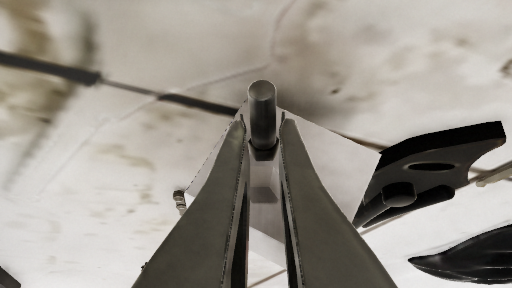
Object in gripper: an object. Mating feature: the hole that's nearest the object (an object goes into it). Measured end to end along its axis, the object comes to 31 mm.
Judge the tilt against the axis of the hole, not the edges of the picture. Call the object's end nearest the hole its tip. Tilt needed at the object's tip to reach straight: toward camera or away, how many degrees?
Away, 6°
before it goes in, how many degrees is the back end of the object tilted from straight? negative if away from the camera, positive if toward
-6°
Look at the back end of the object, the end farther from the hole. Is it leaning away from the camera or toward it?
Away
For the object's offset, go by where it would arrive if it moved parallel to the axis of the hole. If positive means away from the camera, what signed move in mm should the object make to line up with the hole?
-5.9 mm
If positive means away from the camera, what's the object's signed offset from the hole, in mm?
+5.9 mm
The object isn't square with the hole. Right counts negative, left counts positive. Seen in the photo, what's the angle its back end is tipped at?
6°
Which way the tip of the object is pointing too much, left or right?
It points too much to the right.
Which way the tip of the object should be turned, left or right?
It should be turned to the left.
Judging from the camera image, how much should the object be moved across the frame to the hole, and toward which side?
1.4 mm toward the right
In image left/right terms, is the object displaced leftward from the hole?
Yes
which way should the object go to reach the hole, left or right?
right
